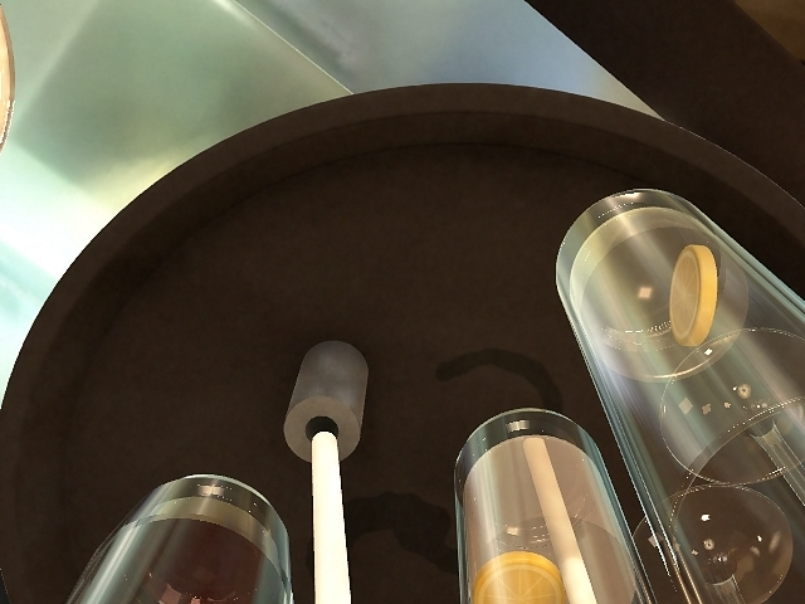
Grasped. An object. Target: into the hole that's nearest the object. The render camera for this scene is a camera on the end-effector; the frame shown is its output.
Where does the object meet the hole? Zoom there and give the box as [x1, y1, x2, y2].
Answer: [260, 390, 390, 520]
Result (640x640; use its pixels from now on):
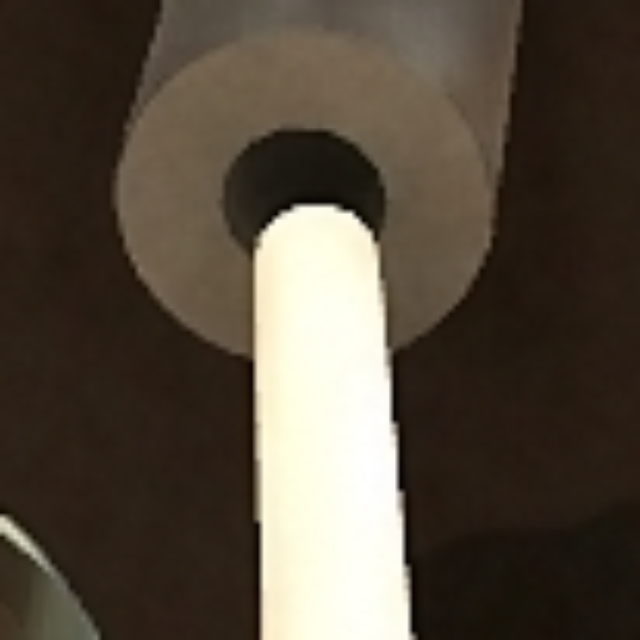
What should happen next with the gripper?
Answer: Swing the object's back end 6° left and 6° to the far side, pivoting on its leading end. Move the object 1.5 mm left. Then guide it straight in.
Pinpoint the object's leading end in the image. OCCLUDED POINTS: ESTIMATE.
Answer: x=316, y=261
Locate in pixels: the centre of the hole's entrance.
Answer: x=304, y=202
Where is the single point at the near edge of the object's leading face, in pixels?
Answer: x=327, y=204
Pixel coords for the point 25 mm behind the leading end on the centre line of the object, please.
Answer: x=325, y=430
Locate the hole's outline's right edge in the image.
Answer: x=386, y=219
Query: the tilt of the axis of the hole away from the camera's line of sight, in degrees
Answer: 28
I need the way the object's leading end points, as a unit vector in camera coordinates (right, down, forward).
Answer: [-0.10, -0.26, 0.96]
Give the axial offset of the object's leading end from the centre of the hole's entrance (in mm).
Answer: 8.2
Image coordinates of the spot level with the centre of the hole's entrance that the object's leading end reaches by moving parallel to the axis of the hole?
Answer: x=328, y=202
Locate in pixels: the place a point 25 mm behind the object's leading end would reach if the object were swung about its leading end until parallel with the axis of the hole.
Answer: x=275, y=461
